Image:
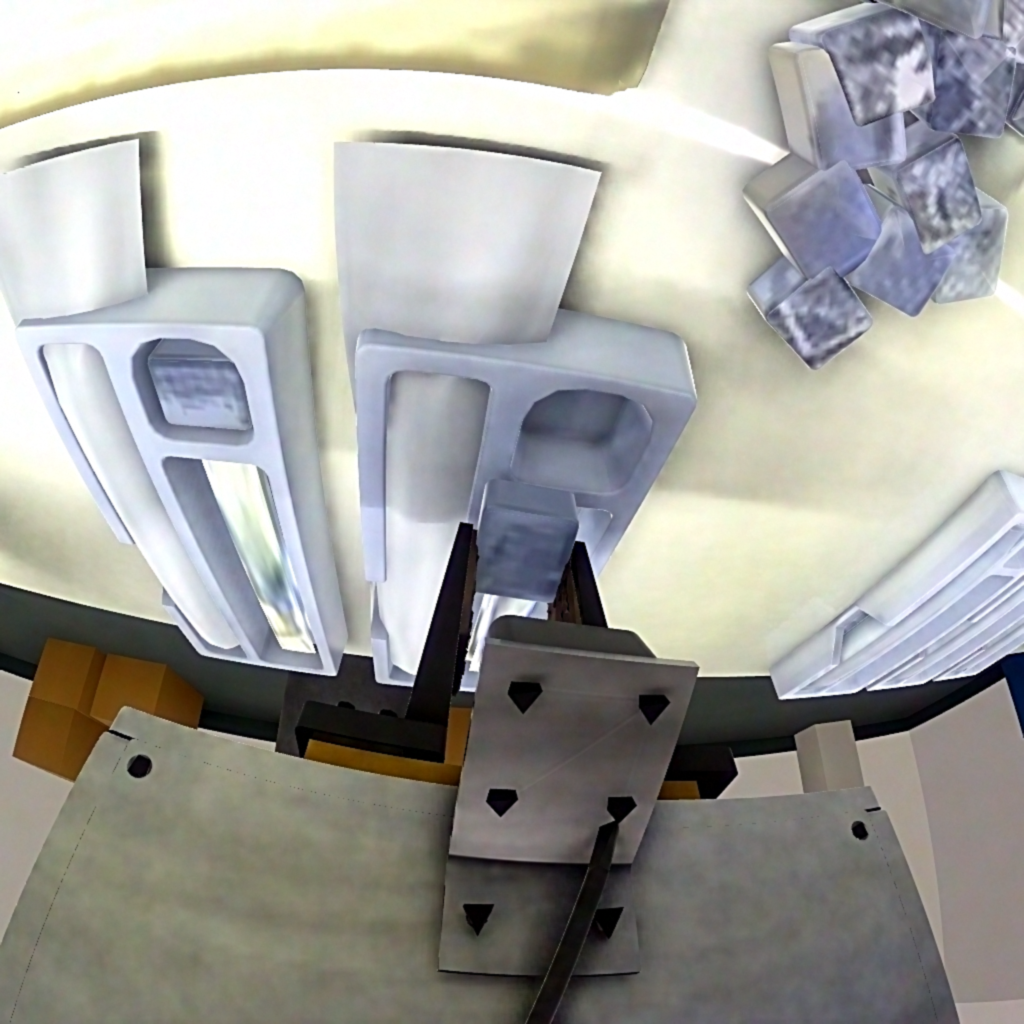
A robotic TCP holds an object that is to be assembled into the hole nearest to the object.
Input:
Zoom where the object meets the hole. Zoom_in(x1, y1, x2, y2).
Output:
zoom_in(370, 340, 770, 740)
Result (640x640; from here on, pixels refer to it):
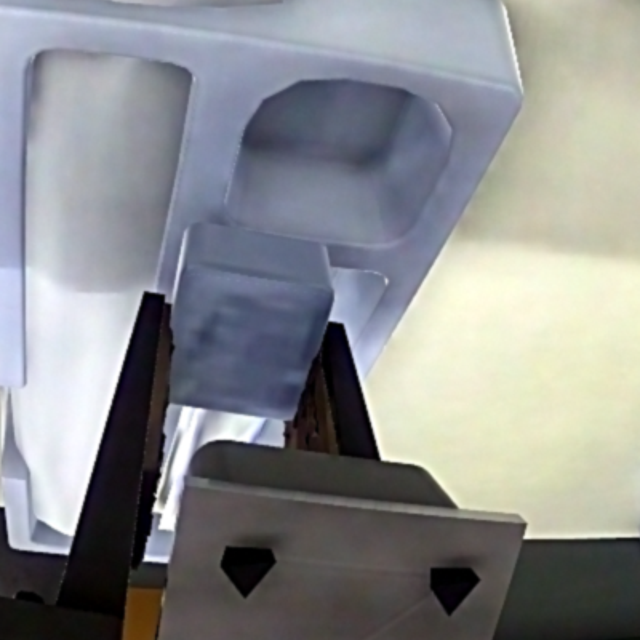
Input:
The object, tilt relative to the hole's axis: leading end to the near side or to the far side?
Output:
far side
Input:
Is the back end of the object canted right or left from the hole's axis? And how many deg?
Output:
right, 1.1°
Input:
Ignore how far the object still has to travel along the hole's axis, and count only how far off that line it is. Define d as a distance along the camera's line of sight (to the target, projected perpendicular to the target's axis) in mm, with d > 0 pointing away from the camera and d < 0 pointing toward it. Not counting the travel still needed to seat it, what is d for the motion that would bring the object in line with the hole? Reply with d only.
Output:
-24.0
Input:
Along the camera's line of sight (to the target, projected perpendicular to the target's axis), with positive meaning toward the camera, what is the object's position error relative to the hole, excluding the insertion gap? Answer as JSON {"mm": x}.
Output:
{"mm": -24.0}
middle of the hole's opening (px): (338, 177)
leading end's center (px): (242, 297)
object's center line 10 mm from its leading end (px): (243, 327)
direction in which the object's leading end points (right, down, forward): [0.01, -0.53, 0.85]
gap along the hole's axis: 0.76 cm
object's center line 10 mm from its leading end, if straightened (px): (243, 339)
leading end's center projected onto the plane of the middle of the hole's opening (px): (242, 267)
